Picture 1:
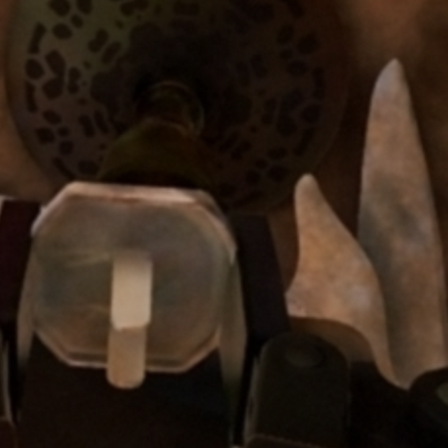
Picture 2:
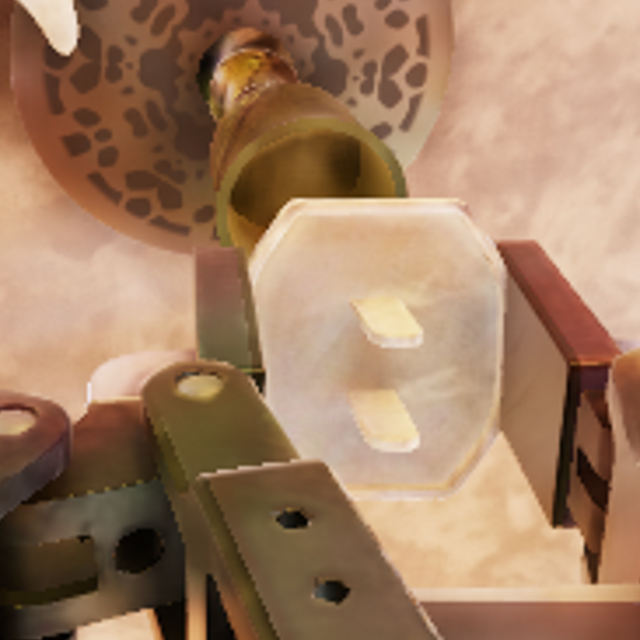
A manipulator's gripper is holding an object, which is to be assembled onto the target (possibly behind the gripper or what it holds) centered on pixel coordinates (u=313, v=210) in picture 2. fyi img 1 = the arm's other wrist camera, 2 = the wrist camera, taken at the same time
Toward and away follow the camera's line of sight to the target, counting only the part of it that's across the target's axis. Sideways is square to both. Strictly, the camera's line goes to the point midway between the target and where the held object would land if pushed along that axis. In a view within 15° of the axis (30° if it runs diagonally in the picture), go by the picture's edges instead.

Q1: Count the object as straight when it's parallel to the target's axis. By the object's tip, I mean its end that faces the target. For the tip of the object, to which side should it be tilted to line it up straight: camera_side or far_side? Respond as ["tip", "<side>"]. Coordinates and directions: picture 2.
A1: ["tip", "camera_side"]
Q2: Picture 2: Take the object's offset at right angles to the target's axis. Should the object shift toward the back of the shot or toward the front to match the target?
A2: Toward the front
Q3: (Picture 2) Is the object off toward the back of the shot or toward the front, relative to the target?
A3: Toward the back
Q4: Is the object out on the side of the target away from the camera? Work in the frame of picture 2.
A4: Yes
